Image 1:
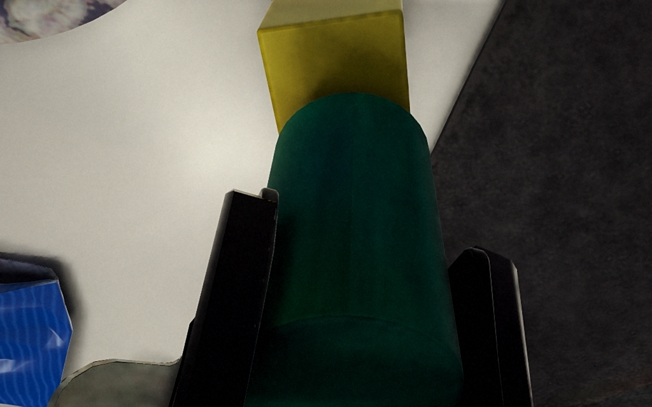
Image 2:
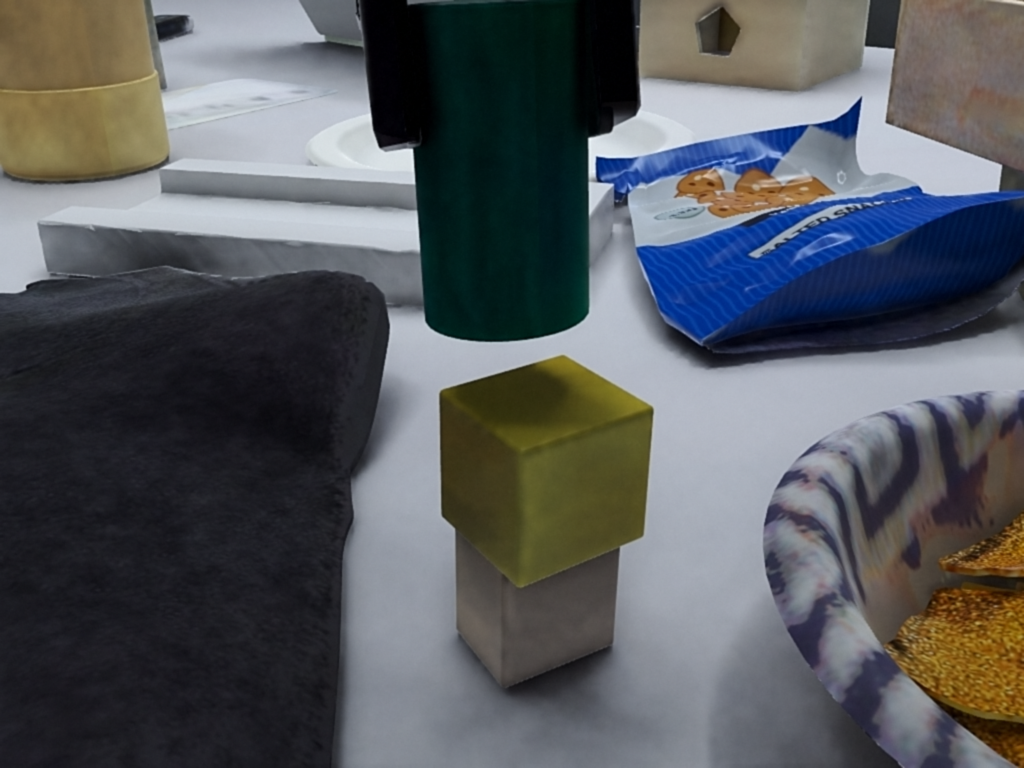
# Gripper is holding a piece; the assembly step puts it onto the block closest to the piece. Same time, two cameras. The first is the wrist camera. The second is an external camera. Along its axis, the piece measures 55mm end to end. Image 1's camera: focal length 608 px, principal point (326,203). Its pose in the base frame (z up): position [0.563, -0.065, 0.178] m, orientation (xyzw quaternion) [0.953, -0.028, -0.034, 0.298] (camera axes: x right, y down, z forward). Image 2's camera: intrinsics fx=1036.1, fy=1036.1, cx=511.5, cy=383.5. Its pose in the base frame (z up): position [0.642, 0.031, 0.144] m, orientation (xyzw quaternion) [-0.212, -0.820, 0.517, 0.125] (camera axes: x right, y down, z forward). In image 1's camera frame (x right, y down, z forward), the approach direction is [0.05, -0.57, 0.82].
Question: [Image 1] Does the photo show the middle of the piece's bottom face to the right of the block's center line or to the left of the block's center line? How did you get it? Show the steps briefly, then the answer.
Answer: Leading end at (351,157), block at (337,87)
Gap along the axis ≈ 13.6 mm
Pushed straight on, it lands at (352,125)
Its miss has a component of 16.9 px to the right
Scale that way ≈ 4.64 px/mm
Offset = 16.9 / 4.64 = 3.6 mm
So: right
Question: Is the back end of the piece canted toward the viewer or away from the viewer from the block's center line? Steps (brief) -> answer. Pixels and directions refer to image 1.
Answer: Leading end at (351,157)
50 mm back along its center line: (348,365)
If it were straight, that would be at (346,346)
The difference has a component of 19.6 px away from the viewer
At about 4.98 px/mm, that's 19.6 / 4.98 = 3.9 mm
Its back end leans asin(3.9 / 50) = 4° that way, so its leading end points toward the viewer
So: away
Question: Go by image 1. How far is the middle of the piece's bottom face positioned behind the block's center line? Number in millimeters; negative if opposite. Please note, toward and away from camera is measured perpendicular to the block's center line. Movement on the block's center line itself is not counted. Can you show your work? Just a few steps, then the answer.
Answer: Image 1: leading end at (351,157), block at (337,87)
Image 2: leading end at (507,316), block at (544,397)
Let g be the gap along the axis, d the offset away from image 1's camera, and s the offset to the right in image 1
s ≈ 3.6 mm
In image 1 it looks 13.5 mm out along the axis: 0.41 g + 0.91 d - 0.03 s = 13.5
In image 2 it looks 15.1 mm out along the axis: 0.9 g + 0.41 d - 0.18 s = 15.1
Solving: g = 13.4 mm, d = 8.9 mm
So: +8.9
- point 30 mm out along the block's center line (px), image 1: (331,160)
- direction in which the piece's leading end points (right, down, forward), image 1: [0.04, -0.63, 0.77]
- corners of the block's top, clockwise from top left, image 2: (437,387), (565,352), (657,407), (519,451)
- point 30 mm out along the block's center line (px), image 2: (544,242)
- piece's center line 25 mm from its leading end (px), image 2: (499,181)
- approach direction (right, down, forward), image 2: [0.01, 0.90, 0.43]
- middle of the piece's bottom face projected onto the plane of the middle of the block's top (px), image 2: (508,382)
